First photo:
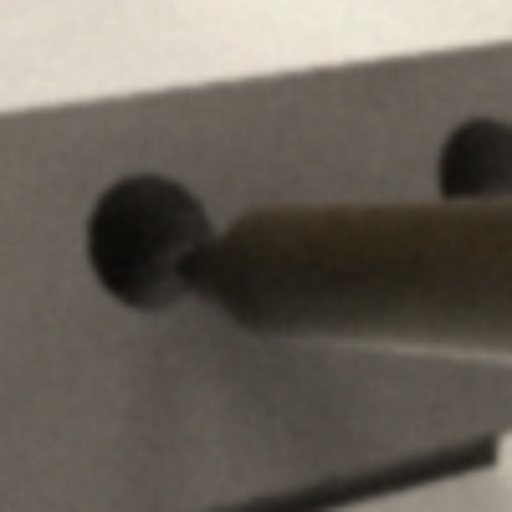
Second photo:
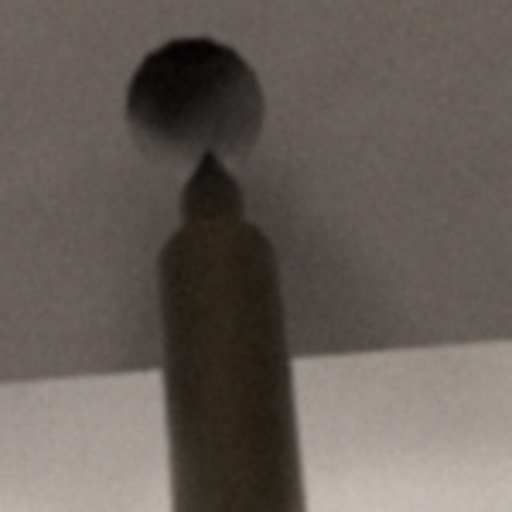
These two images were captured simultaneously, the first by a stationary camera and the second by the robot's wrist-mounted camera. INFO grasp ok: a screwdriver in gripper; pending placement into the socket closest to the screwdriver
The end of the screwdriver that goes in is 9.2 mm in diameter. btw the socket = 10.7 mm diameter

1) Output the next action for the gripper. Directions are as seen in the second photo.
Tilt the screwdriver's back end 10° closer to the camera, pivoting on its leading end. Move the screwdriver 0.6 mm left and 2.2 mm closer to the camera. Then push it straight in.
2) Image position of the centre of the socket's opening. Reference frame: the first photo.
[152, 243]
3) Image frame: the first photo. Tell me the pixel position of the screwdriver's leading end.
[174, 268]
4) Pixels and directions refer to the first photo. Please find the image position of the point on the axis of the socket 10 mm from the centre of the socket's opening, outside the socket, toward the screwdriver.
[212, 219]
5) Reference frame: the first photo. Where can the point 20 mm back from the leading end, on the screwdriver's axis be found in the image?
[311, 272]
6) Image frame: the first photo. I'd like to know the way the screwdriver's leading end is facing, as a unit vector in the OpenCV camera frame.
[-0.50, 0.01, 0.87]
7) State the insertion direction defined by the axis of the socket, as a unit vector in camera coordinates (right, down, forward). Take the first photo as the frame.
[-0.48, 0.19, 0.86]
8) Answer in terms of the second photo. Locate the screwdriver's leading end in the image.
[208, 147]
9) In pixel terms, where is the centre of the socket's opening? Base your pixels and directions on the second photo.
[195, 110]
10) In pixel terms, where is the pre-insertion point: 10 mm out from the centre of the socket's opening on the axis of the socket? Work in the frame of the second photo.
[202, 168]
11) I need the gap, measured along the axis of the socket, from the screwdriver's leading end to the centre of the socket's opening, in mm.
1.3
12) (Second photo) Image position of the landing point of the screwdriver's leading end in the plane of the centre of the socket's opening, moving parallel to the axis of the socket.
[207, 140]
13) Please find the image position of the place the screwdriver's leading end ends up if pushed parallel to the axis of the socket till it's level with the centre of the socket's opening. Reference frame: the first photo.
[167, 270]
